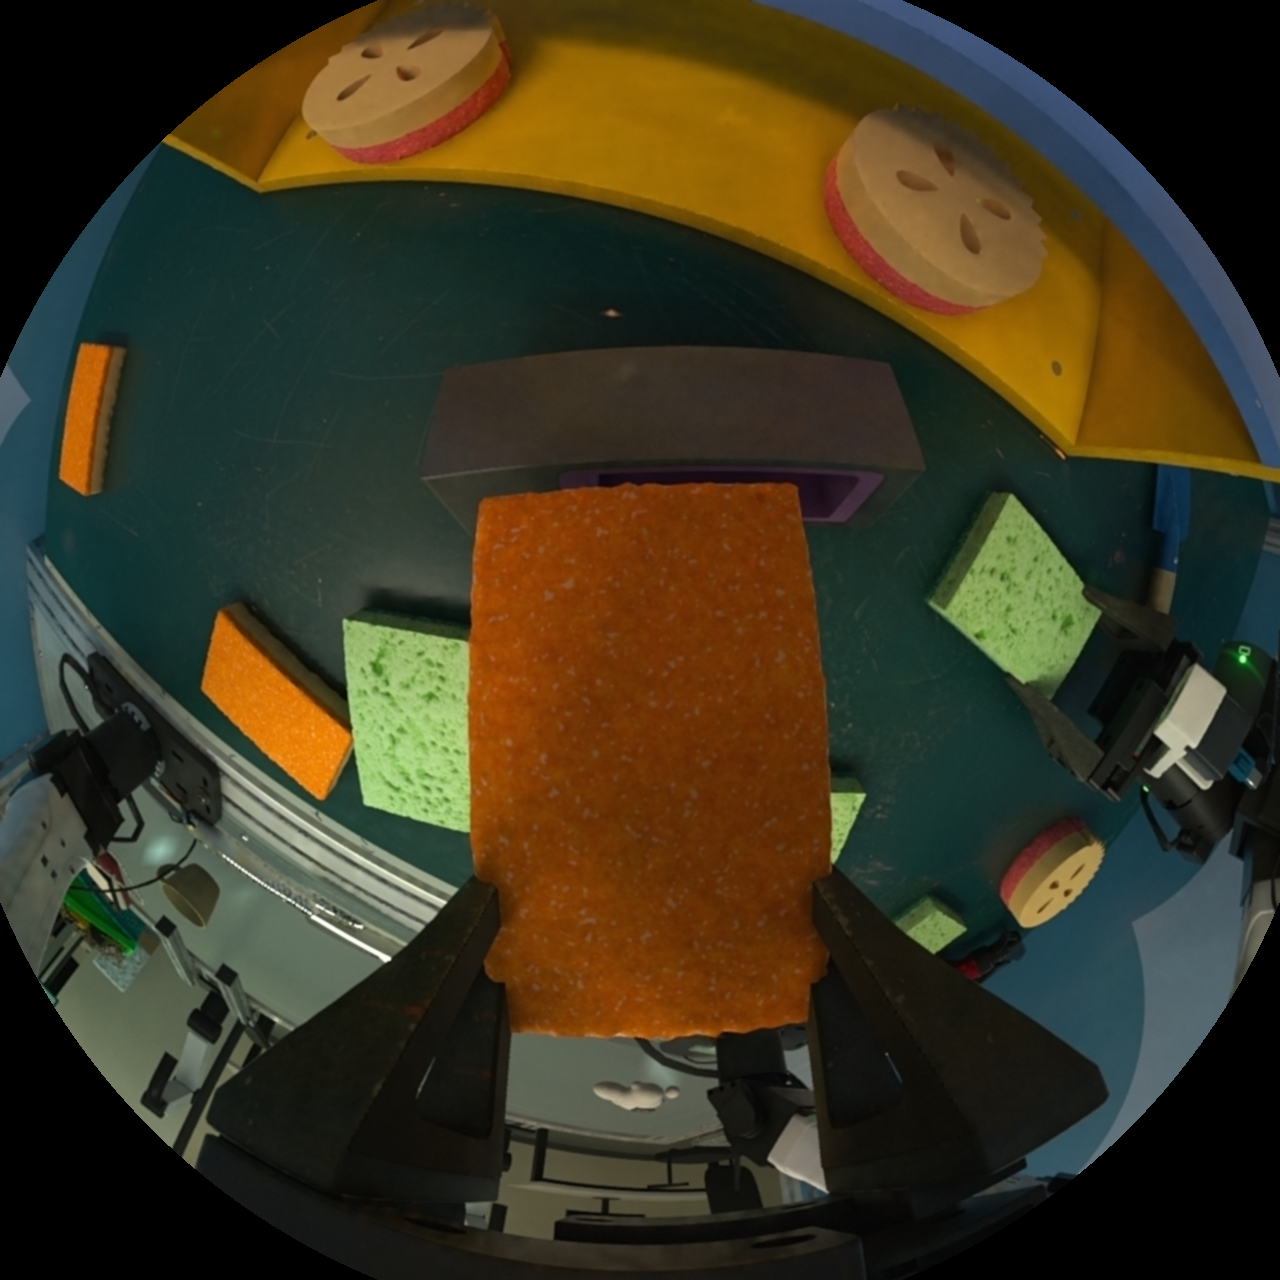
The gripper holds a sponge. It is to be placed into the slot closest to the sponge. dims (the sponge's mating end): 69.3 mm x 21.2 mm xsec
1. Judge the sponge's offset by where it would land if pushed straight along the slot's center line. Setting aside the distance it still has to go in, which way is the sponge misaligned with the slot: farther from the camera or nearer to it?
Nearer
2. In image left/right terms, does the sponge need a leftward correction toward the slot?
No
